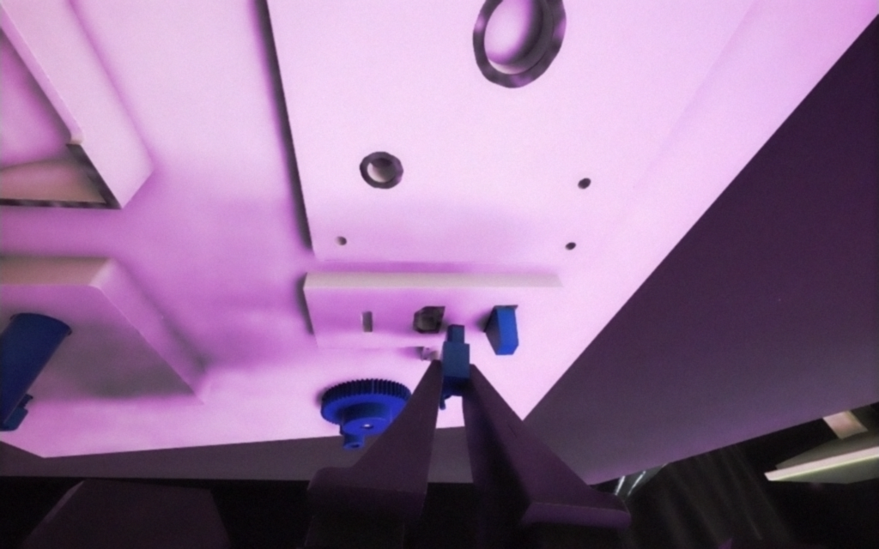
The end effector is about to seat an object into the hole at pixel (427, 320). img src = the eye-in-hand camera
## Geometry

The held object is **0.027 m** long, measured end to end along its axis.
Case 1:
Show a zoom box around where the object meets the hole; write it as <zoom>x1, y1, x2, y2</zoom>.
<zoom>400, 310, 510, 420</zoom>
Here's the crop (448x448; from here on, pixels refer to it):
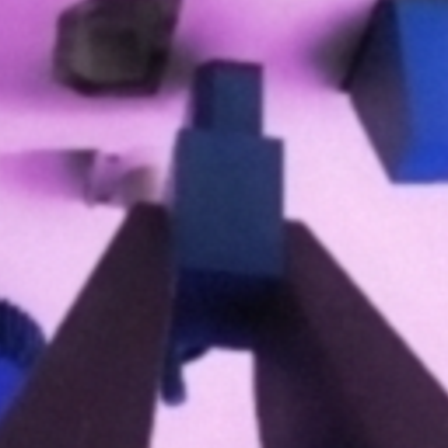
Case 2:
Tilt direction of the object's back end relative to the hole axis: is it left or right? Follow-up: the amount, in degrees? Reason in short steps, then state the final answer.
Leading end at (220, 96)
20 mm back along its center line: (215, 252)
If it were straight, that would be at (246, 250)
The difference has a component of 31.7 px left
At about 9.06 px/mm, that's 31.7 / 9.06 = 3.5 mm
Its back end leans asin(3.5 / 20) = 10° that way, so its leading end points right
Answer: left, 10 deg
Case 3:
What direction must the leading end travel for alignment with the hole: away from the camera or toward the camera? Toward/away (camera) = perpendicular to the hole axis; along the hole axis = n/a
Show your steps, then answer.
Leading end at (220, 96), hole at (113, 45)
Gap along the axis ≈ 5.7 mm
Pushed straight in, it lands at (214, 57)
Its miss has a component of 25.8 px away from the camera
Scale that way ≈ 4.58 px/mm
Offset = 25.8 / 4.58 = 5.6 mm
Answer: toward
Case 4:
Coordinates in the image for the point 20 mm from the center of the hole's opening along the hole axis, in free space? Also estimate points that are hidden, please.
(130, 195)
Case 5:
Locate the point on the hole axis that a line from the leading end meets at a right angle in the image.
(118, 85)
